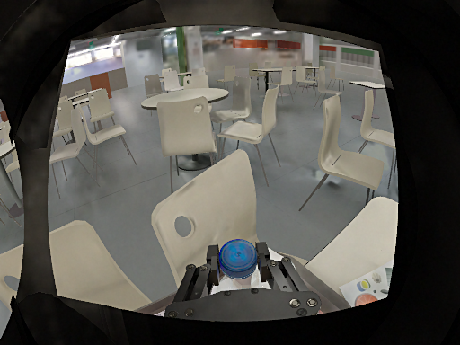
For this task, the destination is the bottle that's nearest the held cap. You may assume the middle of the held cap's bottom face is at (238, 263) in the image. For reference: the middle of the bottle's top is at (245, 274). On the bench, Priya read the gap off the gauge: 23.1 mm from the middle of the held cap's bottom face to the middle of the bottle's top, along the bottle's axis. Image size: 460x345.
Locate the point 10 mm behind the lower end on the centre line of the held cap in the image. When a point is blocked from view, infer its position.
(238, 258)
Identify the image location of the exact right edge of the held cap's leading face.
(256, 263)
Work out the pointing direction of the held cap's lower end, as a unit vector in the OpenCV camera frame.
[0.05, 0.77, 0.63]
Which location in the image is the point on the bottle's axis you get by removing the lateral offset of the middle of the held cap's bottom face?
(245, 261)
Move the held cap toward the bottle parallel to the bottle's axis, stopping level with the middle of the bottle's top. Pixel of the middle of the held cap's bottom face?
(238, 276)
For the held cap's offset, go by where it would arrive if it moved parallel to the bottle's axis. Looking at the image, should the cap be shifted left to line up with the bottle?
No
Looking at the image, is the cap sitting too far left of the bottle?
Yes
